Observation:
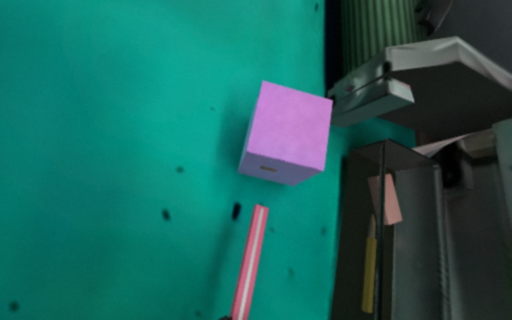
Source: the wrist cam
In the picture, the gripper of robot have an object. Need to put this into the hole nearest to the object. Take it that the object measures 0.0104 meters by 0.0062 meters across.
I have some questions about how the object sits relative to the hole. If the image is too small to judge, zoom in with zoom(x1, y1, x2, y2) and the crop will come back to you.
zoom(210, 140, 320, 250)
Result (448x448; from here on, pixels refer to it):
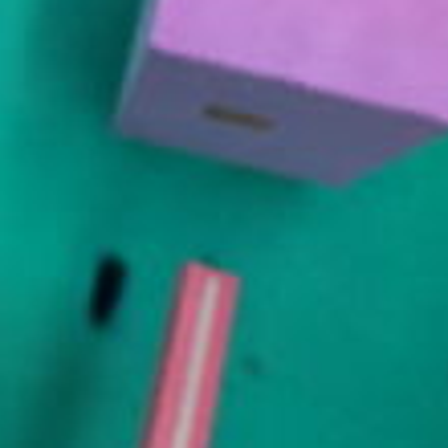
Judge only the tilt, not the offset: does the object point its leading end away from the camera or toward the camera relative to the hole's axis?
Away
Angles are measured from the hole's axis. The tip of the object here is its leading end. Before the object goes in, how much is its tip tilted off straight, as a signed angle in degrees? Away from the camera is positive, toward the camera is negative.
+13.3°
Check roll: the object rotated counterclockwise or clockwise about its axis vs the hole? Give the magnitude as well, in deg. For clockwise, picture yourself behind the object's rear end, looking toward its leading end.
Hard to tell from this view: probably between 12.0° clockwise and 21.0° counterclockwise. I'd look again from closer, or from another side.
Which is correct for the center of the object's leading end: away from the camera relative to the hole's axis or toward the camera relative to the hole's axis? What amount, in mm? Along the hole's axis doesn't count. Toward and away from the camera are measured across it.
Hard to tell from this view: probably between 6.0 mm toward and 7.0 mm away. A closer look or another angle would help.
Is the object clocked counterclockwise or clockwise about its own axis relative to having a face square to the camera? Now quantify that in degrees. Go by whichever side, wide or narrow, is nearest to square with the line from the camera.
Hard to tell from this view: probably between 41.0° clockwise and 7.0° clockwise. I'd look again from closer, or from another side.
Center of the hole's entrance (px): x=237, y=118
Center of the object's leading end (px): x=209, y=272
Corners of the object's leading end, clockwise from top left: x=178, y=268, x=189, y=259, x=241, y=276, x=229, y=284
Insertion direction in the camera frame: [0.20, -0.93, 0.30]
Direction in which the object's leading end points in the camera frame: [0.20, -0.84, 0.51]
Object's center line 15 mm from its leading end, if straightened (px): x=193, y=355
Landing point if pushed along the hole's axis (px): x=240, y=118
